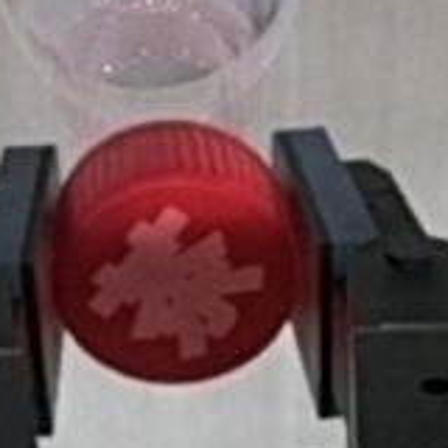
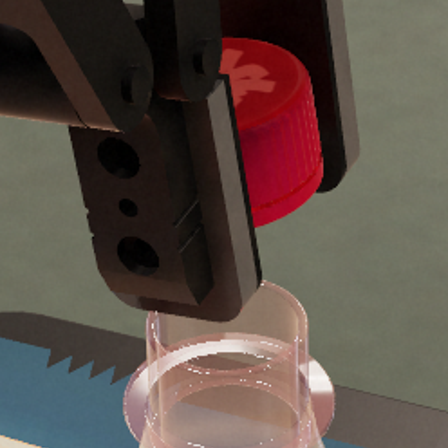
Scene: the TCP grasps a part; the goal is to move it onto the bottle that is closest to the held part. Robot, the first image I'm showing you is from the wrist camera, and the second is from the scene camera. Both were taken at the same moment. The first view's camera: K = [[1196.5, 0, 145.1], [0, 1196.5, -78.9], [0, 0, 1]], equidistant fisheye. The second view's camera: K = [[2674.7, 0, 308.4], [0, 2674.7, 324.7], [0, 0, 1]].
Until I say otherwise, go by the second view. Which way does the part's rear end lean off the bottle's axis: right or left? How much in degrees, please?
left, 6°
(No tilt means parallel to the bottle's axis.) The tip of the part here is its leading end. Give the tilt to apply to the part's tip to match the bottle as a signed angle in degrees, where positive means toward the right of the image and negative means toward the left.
-6°
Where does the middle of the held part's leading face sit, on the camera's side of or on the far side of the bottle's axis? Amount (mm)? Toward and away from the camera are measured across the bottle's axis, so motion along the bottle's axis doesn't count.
camera's side, 0.1 mm
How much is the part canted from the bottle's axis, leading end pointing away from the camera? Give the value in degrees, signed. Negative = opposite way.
-3
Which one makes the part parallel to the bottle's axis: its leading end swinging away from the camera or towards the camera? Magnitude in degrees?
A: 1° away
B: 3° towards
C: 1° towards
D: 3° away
D
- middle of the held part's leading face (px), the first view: x=170, y=226
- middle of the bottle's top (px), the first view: x=163, y=125
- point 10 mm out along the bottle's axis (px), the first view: x=165, y=159
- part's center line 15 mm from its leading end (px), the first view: x=175, y=283
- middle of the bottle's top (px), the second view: x=226, y=323
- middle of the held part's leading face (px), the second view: x=223, y=179
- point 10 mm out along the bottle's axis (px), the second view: x=225, y=271
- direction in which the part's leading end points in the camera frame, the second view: [0.10, 0.81, 0.58]
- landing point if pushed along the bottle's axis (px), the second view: x=227, y=324
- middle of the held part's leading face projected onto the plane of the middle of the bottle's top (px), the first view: x=162, y=125
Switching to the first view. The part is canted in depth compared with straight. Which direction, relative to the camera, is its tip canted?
Away from the camera
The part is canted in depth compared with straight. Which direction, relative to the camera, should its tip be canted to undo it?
Toward the camera
